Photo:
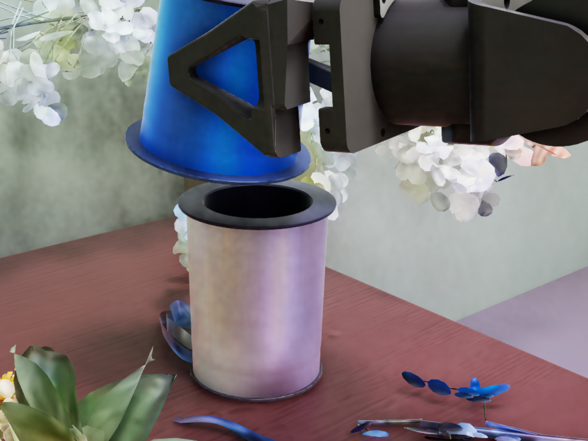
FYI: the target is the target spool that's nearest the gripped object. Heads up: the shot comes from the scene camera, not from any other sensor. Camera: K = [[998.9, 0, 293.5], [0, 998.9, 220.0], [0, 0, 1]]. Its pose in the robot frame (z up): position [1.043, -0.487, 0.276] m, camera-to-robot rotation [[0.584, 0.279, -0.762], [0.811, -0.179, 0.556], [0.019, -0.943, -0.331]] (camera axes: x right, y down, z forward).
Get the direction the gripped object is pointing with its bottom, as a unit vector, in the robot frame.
[-0.15, -0.06, -0.99]

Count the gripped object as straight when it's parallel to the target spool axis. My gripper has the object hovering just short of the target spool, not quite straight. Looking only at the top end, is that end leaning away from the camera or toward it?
Toward the camera.

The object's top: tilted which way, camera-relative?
Toward the camera.

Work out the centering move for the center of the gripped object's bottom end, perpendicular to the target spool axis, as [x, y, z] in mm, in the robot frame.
[-4.5, 27.5, 0.0]

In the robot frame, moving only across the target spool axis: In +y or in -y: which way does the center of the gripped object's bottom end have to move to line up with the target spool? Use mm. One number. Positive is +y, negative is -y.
27.5

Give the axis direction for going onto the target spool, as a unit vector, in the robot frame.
[0.00, 0.00, -1.00]

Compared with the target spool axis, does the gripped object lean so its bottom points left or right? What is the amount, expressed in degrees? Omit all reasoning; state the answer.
8° left

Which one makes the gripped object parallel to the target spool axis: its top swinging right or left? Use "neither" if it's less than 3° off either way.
left

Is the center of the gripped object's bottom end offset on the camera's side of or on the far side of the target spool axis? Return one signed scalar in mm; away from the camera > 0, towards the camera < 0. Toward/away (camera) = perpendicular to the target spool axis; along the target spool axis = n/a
-18.6

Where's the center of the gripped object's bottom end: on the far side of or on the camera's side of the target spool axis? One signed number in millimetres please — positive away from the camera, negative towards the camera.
-18.6

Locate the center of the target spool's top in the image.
(257, 199)

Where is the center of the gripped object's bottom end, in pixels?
(218, 147)

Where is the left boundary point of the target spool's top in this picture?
(177, 199)

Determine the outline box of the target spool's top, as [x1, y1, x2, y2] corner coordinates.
[178, 177, 336, 226]

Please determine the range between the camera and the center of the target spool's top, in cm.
54.9 cm

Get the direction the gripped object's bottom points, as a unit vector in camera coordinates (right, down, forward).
[-0.15, 0.90, 0.41]

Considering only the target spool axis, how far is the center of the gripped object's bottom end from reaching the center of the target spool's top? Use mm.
34.7 mm

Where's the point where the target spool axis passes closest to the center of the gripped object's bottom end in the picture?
(257, 138)

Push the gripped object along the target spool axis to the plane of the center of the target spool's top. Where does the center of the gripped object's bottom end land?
(219, 210)

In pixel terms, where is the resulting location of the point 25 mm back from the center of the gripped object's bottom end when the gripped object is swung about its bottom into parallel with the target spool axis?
(218, 100)

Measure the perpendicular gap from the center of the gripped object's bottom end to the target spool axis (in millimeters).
27.9
